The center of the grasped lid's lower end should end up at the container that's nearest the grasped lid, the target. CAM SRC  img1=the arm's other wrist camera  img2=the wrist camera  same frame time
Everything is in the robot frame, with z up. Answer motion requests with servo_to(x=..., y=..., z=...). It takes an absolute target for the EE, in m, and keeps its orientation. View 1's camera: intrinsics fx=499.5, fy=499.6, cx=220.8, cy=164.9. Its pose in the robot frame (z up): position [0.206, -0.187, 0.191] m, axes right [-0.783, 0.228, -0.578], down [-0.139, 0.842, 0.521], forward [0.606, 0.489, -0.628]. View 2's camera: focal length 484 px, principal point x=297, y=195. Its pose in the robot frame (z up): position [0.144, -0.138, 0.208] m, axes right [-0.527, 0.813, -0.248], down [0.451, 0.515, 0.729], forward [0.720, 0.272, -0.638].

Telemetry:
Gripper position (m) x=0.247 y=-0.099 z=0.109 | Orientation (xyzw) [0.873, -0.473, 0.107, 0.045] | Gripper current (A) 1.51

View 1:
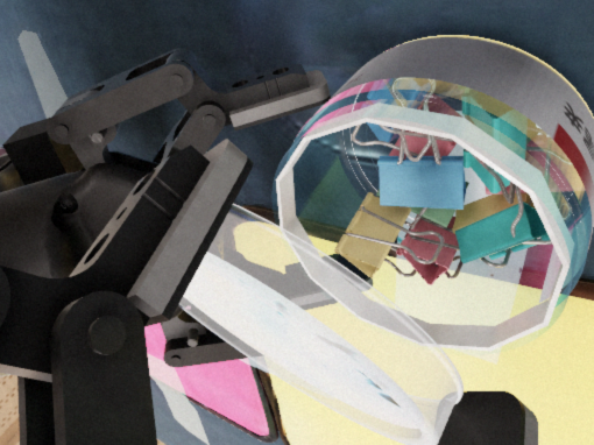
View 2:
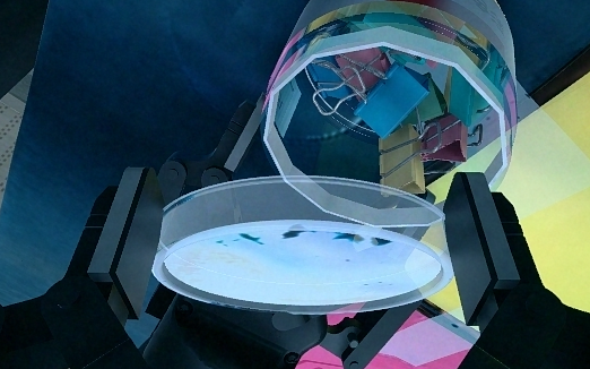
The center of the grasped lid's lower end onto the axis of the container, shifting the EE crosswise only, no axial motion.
servo_to(x=0.228, y=-0.087, z=0.109)
